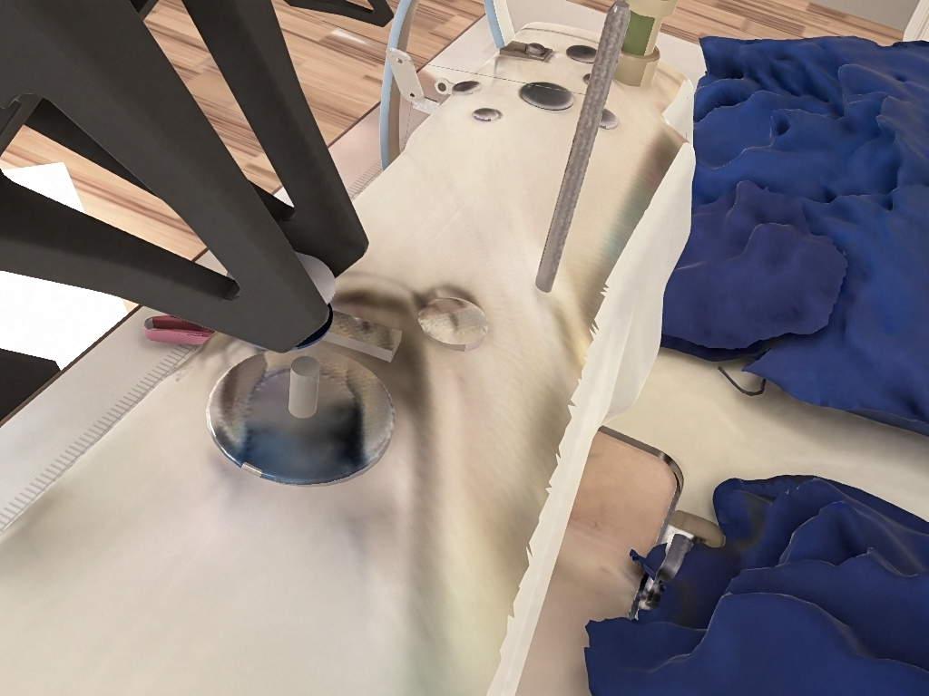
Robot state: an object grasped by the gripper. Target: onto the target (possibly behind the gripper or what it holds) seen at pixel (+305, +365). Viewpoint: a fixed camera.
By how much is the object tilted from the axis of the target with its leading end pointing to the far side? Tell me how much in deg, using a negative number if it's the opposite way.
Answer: 0
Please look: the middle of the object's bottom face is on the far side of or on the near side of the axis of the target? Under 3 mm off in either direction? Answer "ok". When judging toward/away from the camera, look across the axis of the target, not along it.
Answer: far side
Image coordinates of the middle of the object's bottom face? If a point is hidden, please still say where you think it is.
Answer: (279, 314)
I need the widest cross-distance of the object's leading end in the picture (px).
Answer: 107 px
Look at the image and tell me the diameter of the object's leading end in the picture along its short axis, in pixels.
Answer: 70 px
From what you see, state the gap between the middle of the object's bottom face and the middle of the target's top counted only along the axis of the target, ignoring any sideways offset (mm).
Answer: 3.4 mm
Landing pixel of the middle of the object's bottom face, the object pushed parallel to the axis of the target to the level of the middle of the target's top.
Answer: (279, 327)
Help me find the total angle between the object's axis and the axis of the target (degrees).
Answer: 0°
